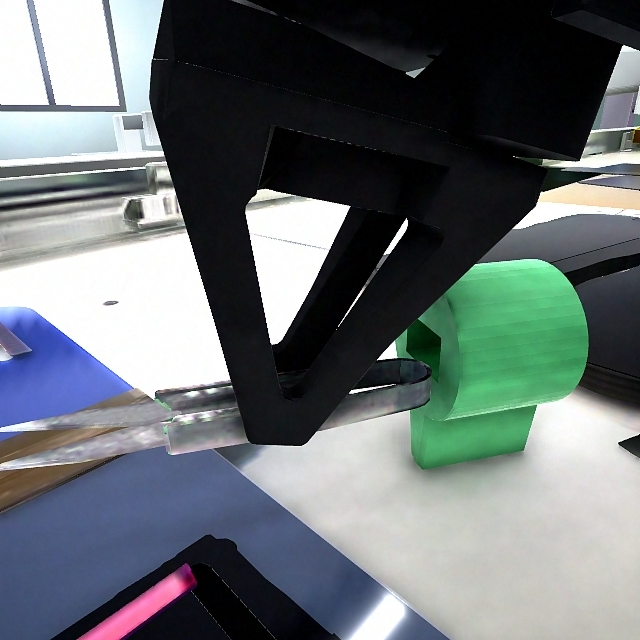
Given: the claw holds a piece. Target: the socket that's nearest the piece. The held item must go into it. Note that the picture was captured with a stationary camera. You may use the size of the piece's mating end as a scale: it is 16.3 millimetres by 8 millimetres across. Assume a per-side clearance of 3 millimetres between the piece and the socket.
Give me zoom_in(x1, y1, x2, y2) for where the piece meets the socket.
zoom_in(320, 260, 590, 530)
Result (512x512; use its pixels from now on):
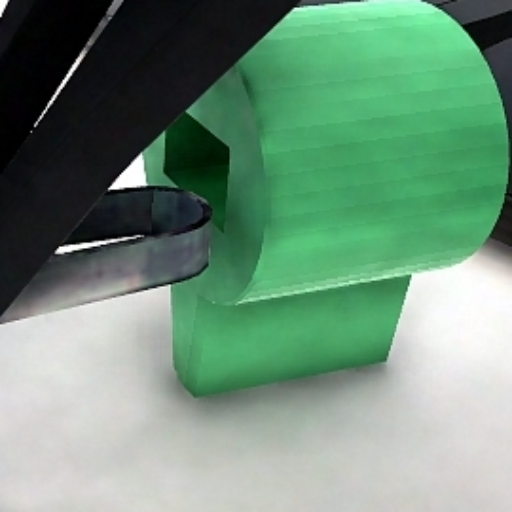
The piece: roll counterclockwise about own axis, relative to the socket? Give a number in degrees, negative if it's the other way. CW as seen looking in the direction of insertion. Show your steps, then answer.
Across its leading end, its midline runs from [204, 247] to [207, 200]
Matched to the socket, that would run from [204, 247] to [207, 200]
So it's rolled about 0°
So: 0
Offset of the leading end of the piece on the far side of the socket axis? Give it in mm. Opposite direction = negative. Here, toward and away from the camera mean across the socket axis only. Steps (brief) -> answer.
Leading end at [206, 224], socket at [194, 161]
Gap along the axis ≈ 2.4 mm
Pushed straight in, it lands at [221, 222]
Its miss has a component of 16.9 px to the near side
Scale that way ≈ 2.77 px/mm
Offset = 16.9 / 2.77 = 6.1 mm
So: -6.1
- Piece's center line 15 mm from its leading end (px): [111, 239]
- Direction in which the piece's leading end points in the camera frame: [0.97, -0.12, 0.21]
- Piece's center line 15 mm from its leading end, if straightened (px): [110, 238]
